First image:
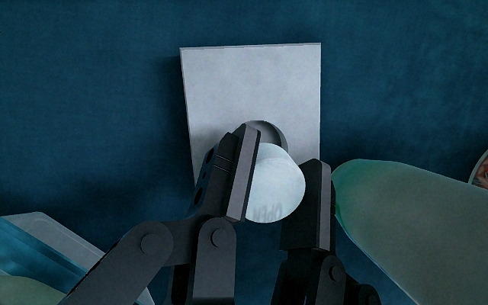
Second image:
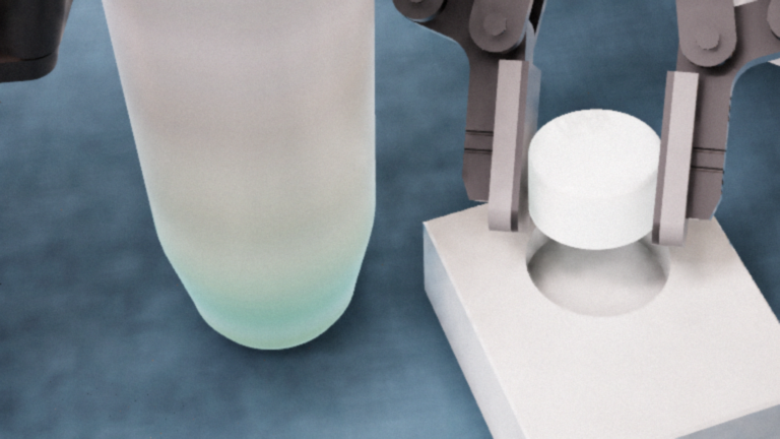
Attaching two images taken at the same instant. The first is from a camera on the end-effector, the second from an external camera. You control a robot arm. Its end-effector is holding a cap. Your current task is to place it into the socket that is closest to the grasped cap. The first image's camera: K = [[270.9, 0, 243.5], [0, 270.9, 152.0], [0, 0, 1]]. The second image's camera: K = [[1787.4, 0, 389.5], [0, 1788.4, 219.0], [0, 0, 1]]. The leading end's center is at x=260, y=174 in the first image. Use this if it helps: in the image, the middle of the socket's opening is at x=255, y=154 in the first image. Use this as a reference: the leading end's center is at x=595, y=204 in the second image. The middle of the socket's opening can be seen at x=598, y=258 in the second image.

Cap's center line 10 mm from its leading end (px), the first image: x=266, y=185
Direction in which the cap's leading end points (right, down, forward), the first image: [-0.20, -0.39, 0.90]
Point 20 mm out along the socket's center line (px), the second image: x=603, y=203
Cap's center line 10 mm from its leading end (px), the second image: x=595, y=171
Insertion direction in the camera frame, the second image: [0.03, 0.63, 0.78]
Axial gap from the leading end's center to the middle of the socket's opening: 12.2 mm
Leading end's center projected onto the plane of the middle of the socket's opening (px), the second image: x=592, y=237
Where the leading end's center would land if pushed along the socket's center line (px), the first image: x=254, y=166

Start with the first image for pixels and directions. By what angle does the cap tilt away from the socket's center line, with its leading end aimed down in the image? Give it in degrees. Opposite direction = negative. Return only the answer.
-9

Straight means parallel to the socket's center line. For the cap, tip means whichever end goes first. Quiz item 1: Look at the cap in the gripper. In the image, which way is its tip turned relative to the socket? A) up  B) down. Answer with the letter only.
A

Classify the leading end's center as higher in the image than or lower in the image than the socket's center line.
Lower

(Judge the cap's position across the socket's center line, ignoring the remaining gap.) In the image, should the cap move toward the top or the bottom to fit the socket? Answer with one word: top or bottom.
top
